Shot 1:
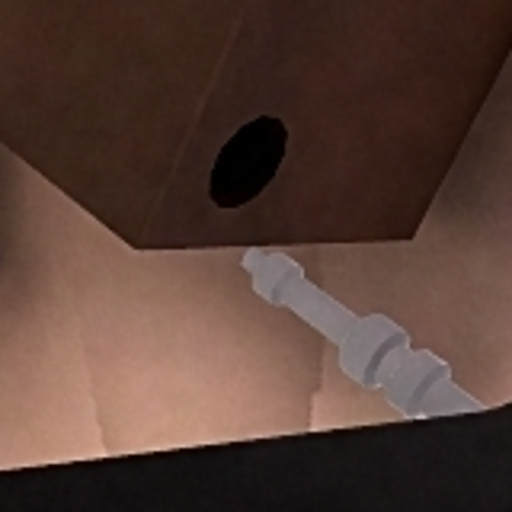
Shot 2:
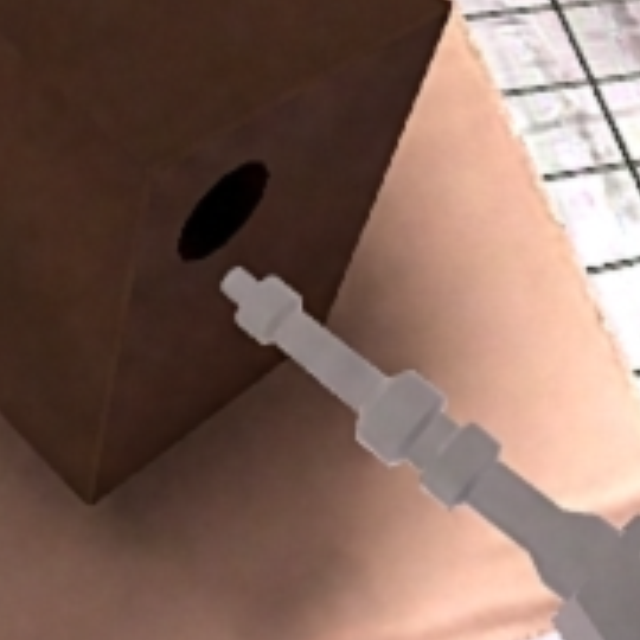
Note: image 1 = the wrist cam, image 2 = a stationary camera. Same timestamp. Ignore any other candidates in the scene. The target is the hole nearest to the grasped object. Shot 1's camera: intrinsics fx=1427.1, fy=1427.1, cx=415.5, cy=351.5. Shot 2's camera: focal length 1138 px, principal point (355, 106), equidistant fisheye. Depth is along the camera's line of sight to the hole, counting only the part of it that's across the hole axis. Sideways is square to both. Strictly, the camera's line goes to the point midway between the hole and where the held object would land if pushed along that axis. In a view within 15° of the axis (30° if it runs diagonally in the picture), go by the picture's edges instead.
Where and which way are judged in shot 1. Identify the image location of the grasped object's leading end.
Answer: (249, 257)

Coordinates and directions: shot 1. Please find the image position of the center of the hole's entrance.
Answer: (248, 163)

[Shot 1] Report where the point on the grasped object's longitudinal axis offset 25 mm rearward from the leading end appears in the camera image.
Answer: (450, 408)

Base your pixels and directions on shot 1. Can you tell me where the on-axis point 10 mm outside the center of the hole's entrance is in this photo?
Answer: (323, 218)

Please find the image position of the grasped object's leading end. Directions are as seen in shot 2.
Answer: (230, 278)

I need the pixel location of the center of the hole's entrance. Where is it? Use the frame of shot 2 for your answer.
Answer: (224, 212)

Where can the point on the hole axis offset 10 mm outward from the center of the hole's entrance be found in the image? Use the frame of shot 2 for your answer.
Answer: (316, 291)

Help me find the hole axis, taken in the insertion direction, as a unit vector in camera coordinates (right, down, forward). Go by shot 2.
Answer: [-0.74, -0.57, 0.36]

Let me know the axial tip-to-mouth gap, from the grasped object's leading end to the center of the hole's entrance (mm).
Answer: 6 mm

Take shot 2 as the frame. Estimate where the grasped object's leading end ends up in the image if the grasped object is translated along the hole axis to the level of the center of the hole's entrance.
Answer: (170, 224)

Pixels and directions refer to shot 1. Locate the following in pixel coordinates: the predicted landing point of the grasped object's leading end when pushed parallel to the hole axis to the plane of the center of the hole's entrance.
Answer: (203, 221)

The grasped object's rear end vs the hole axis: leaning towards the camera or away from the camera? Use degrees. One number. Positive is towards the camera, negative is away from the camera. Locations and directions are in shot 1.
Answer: 1

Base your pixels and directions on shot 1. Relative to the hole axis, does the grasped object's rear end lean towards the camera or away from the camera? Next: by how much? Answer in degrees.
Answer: Towards, 1°
